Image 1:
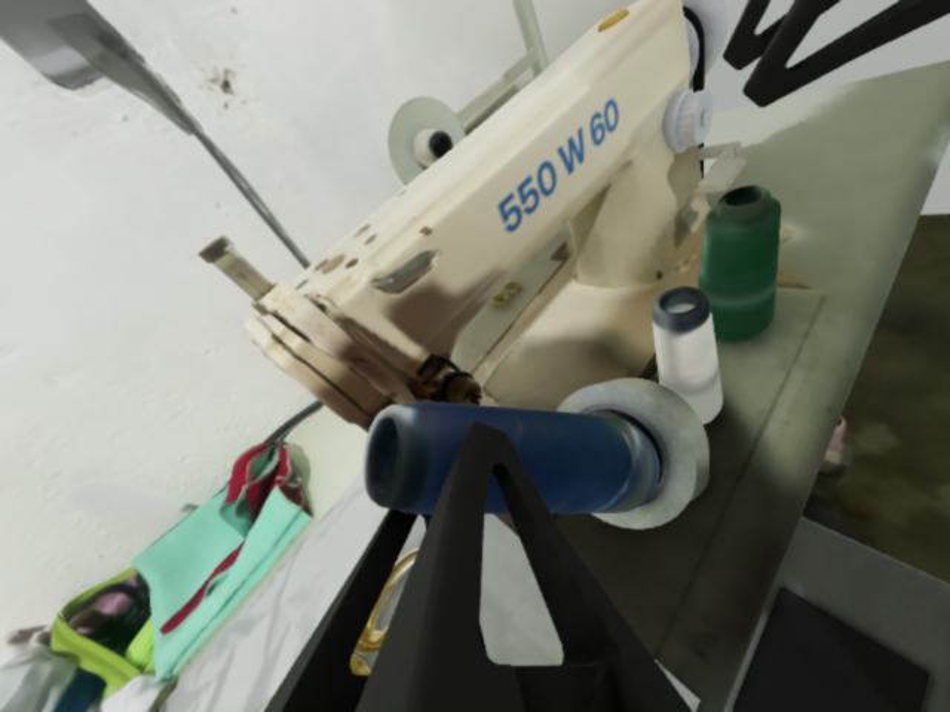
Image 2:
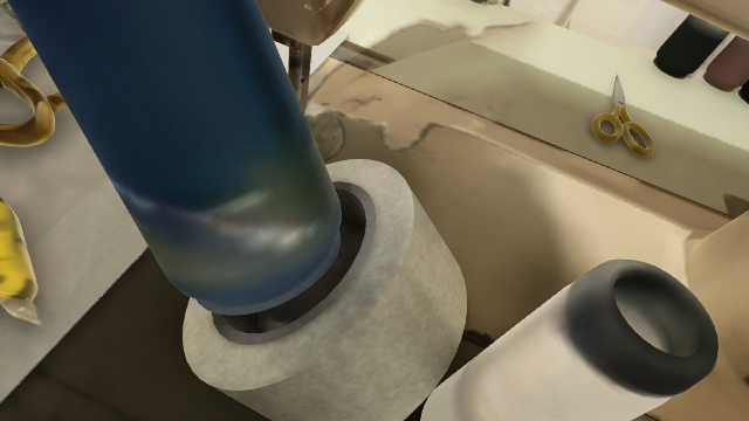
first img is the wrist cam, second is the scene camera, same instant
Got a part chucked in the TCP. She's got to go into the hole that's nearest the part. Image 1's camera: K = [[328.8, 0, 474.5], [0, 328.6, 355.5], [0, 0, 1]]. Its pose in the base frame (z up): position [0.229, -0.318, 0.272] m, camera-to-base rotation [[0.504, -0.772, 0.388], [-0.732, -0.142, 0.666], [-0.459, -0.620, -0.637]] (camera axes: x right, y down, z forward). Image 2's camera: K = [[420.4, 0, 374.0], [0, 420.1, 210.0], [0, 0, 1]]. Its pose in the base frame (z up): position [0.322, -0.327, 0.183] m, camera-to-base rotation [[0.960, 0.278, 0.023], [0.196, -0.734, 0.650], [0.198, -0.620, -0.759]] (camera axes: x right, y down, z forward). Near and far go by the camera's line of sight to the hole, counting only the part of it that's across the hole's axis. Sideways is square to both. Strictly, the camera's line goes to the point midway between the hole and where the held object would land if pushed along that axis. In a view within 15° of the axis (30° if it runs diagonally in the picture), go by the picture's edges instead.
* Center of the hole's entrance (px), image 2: [290, 252]
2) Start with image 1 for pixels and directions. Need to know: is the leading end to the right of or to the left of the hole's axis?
Right
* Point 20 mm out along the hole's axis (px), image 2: [249, 213]
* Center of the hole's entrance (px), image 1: [611, 454]
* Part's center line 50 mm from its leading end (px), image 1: [566, 460]
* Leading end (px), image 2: [267, 256]
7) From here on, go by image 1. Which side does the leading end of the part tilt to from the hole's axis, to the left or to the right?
Right
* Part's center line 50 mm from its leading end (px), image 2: [192, 100]
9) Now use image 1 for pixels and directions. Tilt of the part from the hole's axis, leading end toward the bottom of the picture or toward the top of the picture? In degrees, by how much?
Down, 14°
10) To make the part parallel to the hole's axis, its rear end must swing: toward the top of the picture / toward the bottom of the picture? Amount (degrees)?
Down, 14°
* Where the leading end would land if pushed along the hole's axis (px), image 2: [282, 269]
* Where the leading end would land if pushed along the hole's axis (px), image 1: [622, 459]
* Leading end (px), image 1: [618, 462]
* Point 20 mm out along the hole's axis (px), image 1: [598, 463]
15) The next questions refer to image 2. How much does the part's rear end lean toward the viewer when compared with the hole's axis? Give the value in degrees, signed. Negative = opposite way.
4
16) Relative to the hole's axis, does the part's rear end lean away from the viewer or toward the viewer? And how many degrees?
Toward, 4°
